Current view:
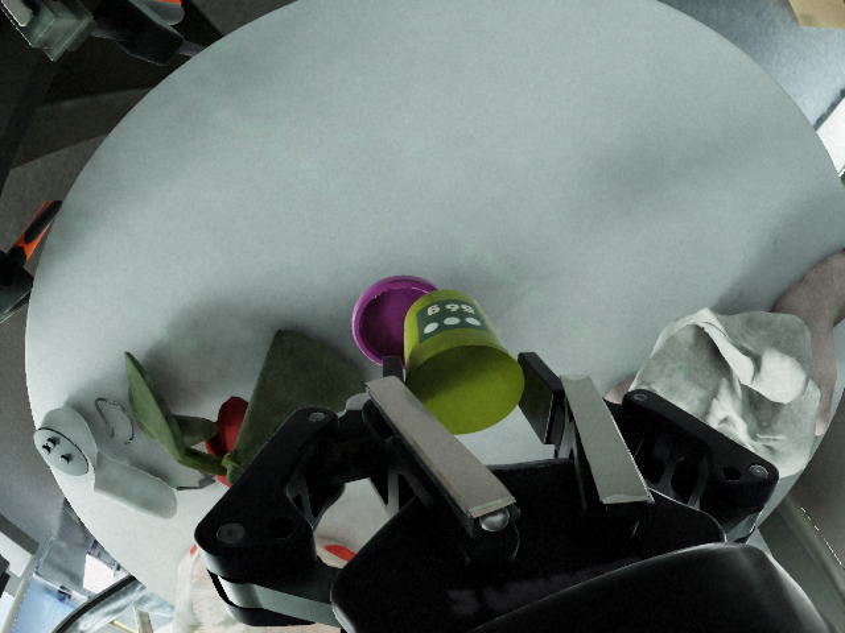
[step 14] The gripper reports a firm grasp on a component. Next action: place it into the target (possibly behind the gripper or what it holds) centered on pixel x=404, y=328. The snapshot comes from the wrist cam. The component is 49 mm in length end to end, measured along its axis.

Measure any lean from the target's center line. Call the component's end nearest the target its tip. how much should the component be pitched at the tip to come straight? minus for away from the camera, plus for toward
-5°
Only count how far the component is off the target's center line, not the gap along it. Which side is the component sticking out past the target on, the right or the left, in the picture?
right
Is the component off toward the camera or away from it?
toward
